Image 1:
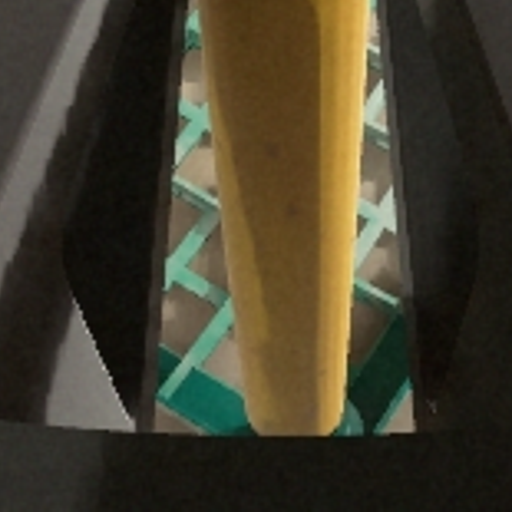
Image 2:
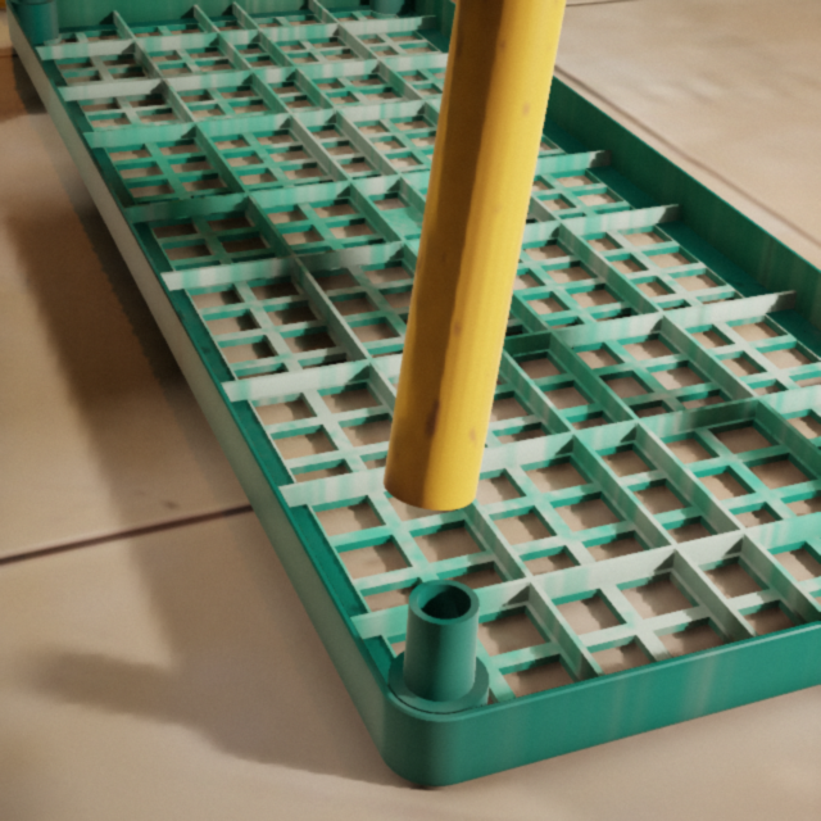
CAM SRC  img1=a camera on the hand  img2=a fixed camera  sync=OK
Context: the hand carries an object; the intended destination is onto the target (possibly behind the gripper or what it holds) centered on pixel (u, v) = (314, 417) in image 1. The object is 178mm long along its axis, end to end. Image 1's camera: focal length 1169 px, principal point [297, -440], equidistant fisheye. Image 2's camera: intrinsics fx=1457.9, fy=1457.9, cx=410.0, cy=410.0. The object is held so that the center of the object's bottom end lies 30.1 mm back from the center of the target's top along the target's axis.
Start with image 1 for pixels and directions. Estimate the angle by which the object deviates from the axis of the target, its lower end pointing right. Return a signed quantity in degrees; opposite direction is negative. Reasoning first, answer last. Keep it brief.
Lower end at [294, 404]
50 mm back along its center line: [291, 308]
If it were straight, that would be at [289, 351]
The difference has a component of 1.4 px right
At about 6.08 px/mm, that's 1.4 / 6.08 = 0.2 mm
Its top leans asin(0.2 / 50) = 0° that way
Answer: 0
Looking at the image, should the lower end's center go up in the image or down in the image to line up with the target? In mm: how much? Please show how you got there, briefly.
Lower end at [294, 404], target at [314, 417]
Gap along the axis ≈ 30.1 mm
Pushed straight on, it lands at [296, 427]
Its miss has a component of 10.1 px down in the image
Scale that way ≈ 4.05 px/mm
Offset = 10.1 / 4.05 = 2.5 mm
Answer: up, 2.5 mm
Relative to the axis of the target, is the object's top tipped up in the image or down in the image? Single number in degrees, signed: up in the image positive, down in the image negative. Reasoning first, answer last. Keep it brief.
Lower end at [294, 404]
50 mm back along its center line: [291, 308]
If it were straight, that would be at [289, 351]
The difference has a component of 43.8 px up in the image
At about 5.47 px/mm, that's 43.8 / 5.47 = 8.0 mm
Its top leans asin(8.0 / 50) = 9° that way, so its lower end points down in the image
Answer: 9
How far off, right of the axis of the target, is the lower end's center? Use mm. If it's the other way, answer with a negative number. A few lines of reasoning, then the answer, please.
Lower end at [294, 404], target at [314, 417]
Gap along the axis ≈ 30.1 mm
Pushed straight on, it lands at [296, 427]
Its miss has a component of 18.3 px left
Scale that way ≈ 4.51 px/mm
Offset = 18.3 / 4.51 = 4.1 mm
Answer: -4.1
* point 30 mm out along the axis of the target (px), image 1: [314, 392]
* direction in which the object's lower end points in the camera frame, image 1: [0.01, 0.88, 0.48]
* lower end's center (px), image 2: [429, 487]
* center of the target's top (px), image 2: [444, 601]
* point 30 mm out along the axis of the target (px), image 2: [452, 489]
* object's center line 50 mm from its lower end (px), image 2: [467, 261]
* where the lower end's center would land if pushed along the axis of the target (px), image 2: [422, 599]
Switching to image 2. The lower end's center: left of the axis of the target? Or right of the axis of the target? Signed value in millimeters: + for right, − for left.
-4.8
